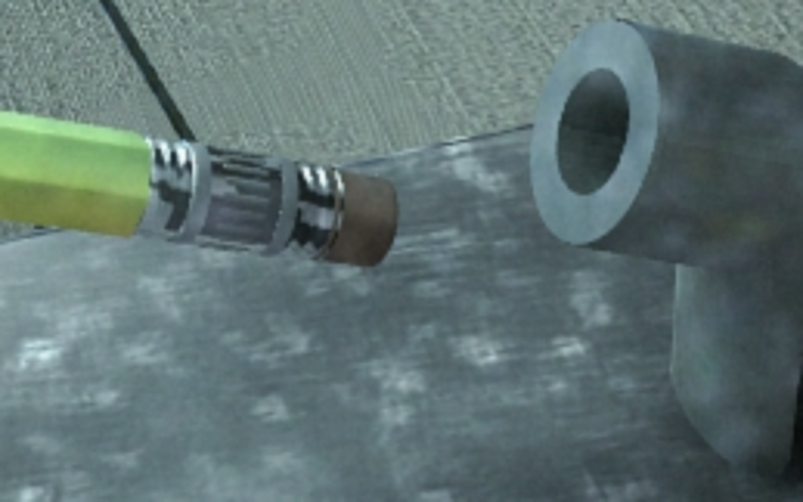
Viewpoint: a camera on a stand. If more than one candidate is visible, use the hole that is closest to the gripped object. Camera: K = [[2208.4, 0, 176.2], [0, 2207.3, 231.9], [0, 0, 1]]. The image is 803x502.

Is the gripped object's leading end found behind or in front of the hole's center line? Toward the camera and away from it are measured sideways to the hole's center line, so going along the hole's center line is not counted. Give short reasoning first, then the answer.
Leading end at [380, 222], hole at [591, 131]
Gap along the axis ≈ 15.5 mm
Pushed straight in, it lands at [560, 252]
Its miss has a component of 8.1 px away from the viewer
Scale that way ≈ 7.07 px/mm
Offset = 8.1 / 7.07 = 1.1 mm
So: behind
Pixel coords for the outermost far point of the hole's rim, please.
[558, 127]
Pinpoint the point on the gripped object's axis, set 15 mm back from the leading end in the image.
[191, 193]
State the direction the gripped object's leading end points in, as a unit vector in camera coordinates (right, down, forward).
[0.93, 0.13, 0.35]
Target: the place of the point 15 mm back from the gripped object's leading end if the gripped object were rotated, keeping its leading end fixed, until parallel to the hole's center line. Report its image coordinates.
[193, 191]
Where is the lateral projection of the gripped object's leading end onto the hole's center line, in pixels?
[410, 96]
